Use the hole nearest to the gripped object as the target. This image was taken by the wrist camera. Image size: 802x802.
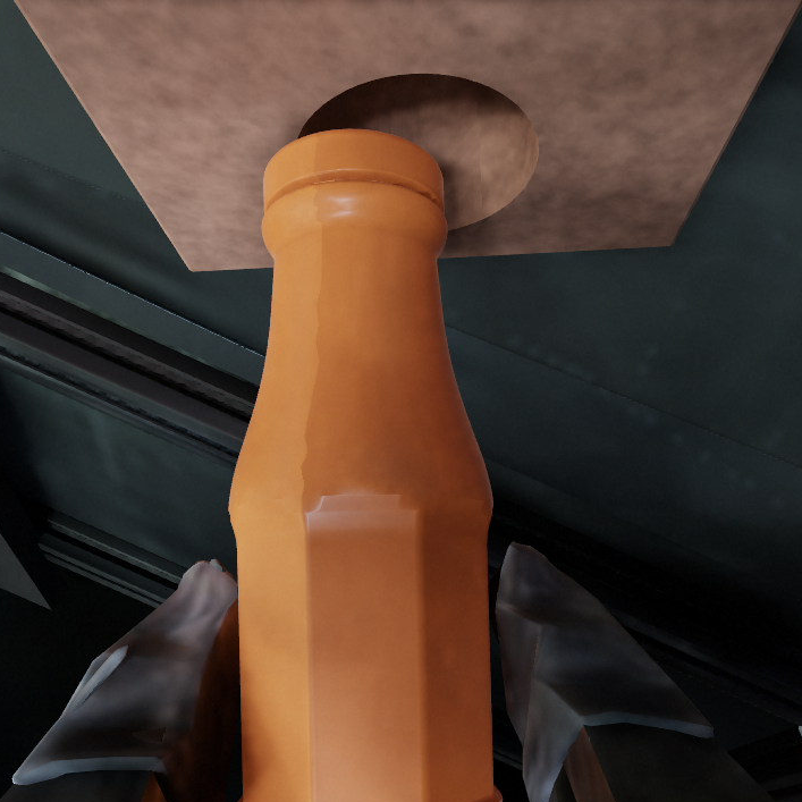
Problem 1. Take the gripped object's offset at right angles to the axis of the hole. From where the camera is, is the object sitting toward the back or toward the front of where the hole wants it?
front
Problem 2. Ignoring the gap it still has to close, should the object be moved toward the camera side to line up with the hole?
No
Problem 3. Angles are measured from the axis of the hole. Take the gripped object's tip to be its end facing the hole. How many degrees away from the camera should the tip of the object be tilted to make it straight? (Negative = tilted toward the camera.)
5.5°
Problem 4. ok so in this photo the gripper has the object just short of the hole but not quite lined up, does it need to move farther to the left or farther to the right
farther to the right
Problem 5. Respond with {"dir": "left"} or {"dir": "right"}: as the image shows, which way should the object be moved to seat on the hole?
{"dir": "right"}
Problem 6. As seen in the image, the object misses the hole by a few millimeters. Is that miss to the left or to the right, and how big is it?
To the left, 7.2 mm
